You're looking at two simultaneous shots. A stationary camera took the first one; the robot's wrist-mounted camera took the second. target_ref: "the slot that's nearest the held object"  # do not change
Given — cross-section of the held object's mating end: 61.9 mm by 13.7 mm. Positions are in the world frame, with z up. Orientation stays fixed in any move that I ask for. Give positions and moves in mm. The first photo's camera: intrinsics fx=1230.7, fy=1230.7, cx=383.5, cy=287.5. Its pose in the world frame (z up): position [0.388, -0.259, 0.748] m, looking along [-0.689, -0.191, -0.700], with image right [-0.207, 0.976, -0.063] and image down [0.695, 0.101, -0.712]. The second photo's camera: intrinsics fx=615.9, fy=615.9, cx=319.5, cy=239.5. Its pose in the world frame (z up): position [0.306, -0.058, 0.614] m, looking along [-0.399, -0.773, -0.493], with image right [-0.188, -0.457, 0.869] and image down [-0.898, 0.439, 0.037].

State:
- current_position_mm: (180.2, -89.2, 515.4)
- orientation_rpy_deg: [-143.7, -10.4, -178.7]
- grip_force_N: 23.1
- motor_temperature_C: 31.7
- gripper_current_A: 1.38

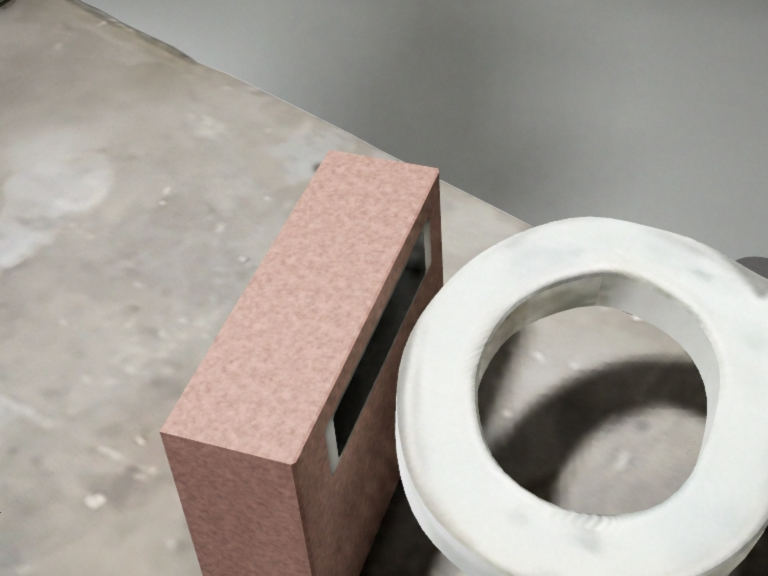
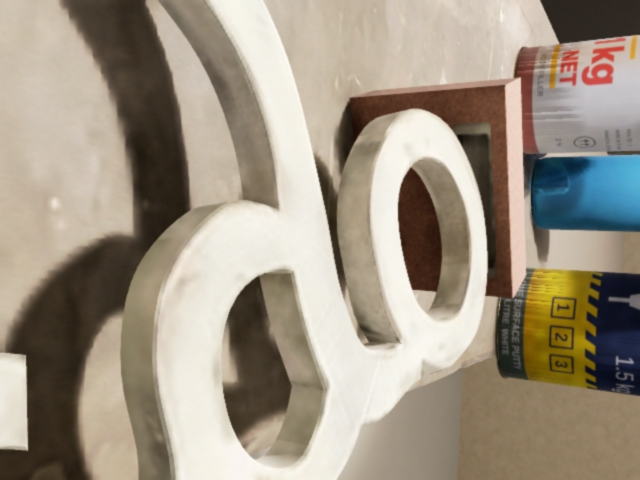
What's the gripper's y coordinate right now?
-89.2 mm

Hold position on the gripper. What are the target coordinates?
(180.2, -89.2, 515.4)

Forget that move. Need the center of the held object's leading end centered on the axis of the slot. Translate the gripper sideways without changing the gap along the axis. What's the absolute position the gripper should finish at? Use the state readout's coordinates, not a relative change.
(174.0, -88.4, 517.6)
